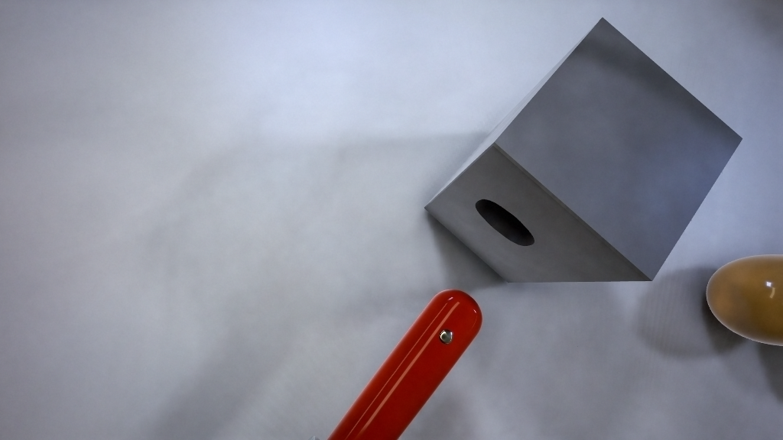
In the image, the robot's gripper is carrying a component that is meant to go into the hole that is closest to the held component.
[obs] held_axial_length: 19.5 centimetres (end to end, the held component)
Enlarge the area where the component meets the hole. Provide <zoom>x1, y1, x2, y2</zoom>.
<zoom>290, 110, 620, 440</zoom>
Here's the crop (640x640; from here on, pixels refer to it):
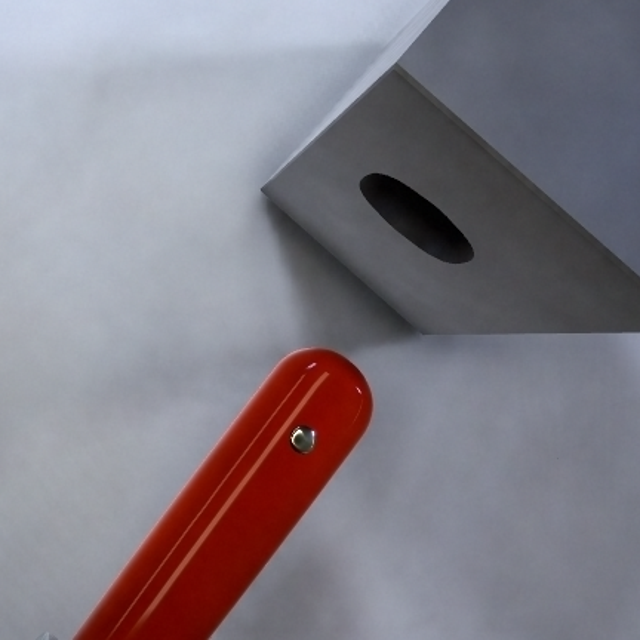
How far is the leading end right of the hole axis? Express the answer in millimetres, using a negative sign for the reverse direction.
6.4
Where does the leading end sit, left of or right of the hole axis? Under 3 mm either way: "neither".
Right
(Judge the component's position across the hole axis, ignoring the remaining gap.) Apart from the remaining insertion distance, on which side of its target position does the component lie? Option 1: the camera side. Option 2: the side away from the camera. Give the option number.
2
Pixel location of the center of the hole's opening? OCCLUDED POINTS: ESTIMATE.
(414, 219)
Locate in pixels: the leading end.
(348, 361)
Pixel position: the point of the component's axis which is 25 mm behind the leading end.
(263, 472)
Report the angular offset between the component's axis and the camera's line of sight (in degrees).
79
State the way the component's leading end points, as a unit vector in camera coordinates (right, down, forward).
[0.64, -0.73, 0.22]
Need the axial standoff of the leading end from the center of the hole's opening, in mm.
28.7
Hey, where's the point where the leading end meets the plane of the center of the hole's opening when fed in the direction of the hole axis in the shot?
(438, 245)
